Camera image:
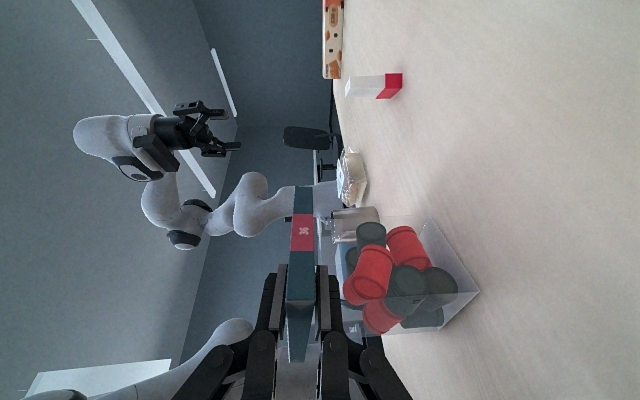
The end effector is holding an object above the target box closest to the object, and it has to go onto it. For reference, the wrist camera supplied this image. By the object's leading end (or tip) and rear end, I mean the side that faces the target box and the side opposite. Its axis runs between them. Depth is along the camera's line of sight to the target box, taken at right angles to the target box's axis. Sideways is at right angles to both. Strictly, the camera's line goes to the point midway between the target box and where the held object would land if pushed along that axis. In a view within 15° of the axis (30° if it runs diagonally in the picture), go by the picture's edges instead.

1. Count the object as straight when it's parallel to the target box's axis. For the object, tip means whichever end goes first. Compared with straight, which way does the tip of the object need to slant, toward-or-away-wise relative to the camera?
Toward the camera
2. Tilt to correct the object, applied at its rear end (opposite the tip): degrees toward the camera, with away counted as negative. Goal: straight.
-3.9°
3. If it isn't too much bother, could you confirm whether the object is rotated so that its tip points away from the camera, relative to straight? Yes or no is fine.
Yes
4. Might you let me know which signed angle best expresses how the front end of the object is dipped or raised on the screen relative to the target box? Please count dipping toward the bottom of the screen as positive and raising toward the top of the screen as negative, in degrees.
+3.7°
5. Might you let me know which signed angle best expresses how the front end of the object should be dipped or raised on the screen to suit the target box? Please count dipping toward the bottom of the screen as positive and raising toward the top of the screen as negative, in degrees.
-3.7°
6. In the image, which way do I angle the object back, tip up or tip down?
Tip up
